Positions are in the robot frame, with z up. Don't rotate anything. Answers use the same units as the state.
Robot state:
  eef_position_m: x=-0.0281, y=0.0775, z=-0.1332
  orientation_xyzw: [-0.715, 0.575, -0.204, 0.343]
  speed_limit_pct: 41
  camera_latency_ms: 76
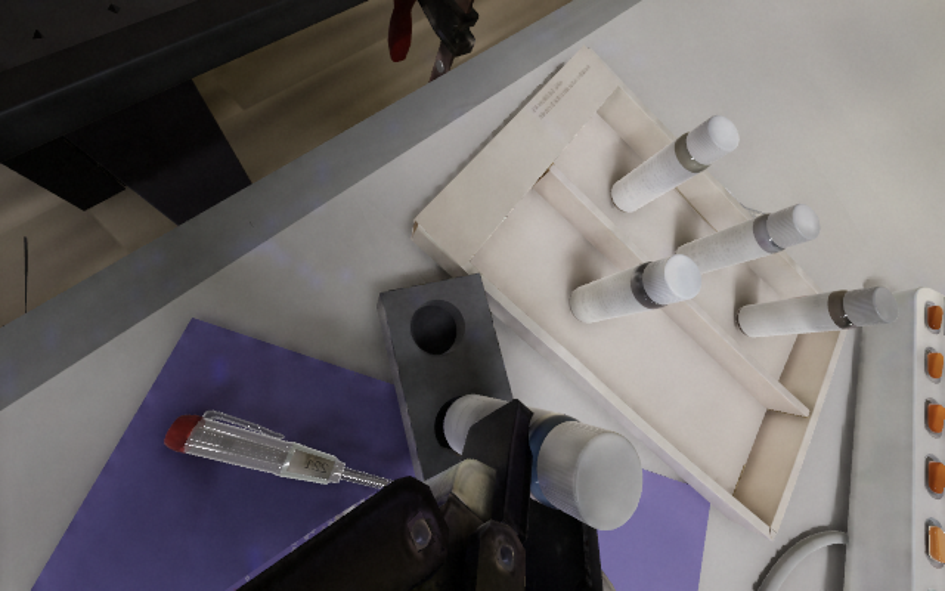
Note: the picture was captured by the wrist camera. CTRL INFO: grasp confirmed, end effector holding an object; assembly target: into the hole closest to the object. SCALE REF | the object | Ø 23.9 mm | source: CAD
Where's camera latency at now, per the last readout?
76 ms
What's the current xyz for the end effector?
x=-0.0281, y=0.0775, z=-0.1332
